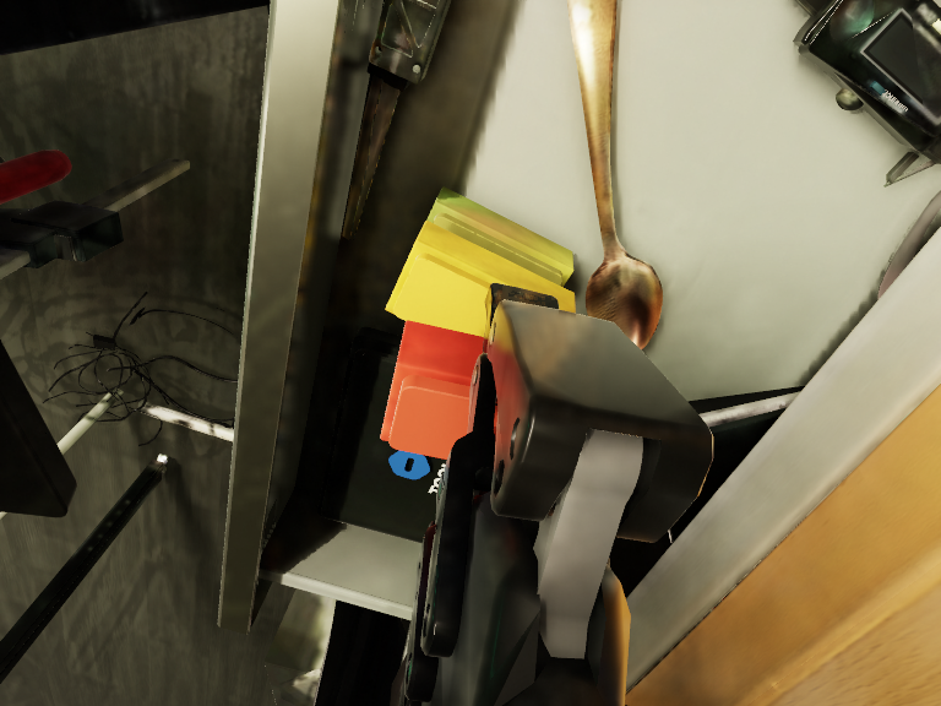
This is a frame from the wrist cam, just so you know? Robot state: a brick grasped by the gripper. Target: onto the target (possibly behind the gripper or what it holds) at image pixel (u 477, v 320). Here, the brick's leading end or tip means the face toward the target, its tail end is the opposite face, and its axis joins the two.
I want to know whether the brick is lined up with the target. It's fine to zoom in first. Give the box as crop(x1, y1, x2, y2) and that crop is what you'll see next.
crop(260, 180, 690, 610)
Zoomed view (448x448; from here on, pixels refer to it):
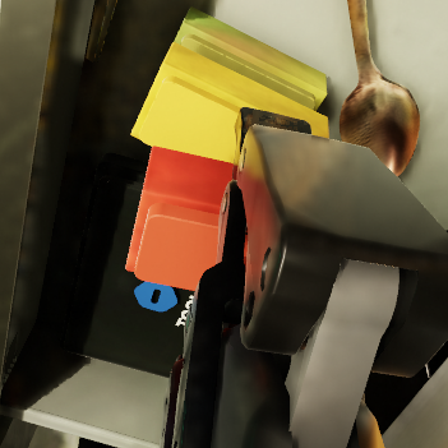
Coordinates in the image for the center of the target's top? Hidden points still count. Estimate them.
(226, 146)
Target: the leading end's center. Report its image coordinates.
(248, 208)
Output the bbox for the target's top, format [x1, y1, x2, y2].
[134, 77, 320, 208]
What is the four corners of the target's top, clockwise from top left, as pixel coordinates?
(163, 77), (320, 152), (282, 208), (134, 140)
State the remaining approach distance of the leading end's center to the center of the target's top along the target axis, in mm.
35.2 mm
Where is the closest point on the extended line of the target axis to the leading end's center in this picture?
(213, 207)
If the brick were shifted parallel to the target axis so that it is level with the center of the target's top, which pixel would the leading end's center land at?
(257, 147)
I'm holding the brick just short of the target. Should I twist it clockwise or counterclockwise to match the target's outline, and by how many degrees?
Clockwise, 11 degrees.
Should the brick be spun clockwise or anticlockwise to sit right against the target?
clockwise
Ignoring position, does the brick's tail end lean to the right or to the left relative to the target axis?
Right
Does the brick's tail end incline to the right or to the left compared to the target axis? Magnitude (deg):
Right, 5°
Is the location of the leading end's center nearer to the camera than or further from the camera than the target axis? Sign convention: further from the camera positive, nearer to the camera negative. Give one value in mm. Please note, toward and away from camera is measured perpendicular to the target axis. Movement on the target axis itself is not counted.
-1.9
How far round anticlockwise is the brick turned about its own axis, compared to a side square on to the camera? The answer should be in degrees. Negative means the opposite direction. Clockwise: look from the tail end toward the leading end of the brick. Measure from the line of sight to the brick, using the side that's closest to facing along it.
-15
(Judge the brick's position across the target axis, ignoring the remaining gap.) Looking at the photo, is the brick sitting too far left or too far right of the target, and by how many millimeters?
Too far right, 10.4 mm
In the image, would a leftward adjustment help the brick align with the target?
Yes
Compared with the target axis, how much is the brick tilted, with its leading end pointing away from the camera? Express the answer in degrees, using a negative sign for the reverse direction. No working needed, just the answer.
-6
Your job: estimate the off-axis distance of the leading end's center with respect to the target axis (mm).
10.6 mm
